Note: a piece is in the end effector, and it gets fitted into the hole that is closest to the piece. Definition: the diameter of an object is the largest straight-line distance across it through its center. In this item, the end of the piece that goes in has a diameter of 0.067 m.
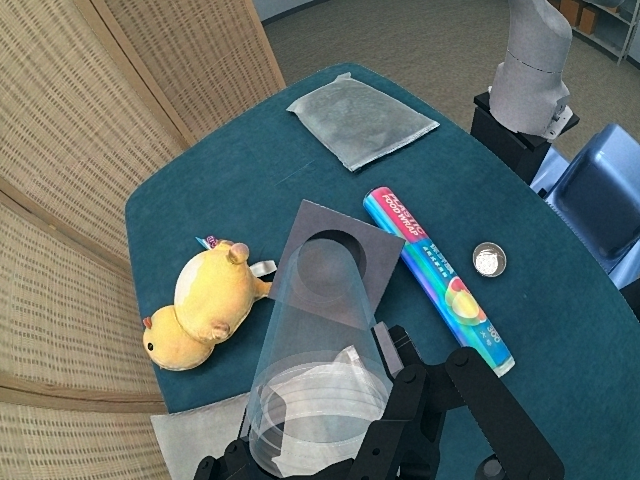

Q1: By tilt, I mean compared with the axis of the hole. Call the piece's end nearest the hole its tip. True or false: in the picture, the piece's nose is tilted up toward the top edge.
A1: True
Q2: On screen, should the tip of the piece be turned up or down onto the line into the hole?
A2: down
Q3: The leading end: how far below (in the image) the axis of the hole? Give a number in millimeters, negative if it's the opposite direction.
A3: +3.5
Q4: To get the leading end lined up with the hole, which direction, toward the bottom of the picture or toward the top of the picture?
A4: up
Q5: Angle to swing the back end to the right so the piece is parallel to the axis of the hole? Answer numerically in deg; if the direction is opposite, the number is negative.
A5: 0
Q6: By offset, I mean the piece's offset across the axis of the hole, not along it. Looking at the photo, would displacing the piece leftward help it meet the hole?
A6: No
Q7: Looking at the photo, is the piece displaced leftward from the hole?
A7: Yes
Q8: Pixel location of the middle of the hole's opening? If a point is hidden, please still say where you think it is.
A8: (332, 264)
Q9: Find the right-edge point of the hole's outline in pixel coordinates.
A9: (366, 264)
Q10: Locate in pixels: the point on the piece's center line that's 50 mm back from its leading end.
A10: (321, 295)
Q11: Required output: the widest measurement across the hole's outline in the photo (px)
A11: 70 px
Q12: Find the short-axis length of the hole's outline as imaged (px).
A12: 67 px
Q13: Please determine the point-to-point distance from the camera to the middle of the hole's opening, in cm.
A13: 28.7 cm
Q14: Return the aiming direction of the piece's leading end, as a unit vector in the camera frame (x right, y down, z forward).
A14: [-0.01, -0.27, 0.96]
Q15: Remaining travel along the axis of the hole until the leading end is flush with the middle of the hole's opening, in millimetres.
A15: Can't tell exactly when looking along the axis: about 1 to 31 mm. A look from the side would help.
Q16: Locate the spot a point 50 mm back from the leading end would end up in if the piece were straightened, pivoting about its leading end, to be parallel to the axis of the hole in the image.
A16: (322, 288)
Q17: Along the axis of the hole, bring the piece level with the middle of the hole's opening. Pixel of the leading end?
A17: (320, 267)
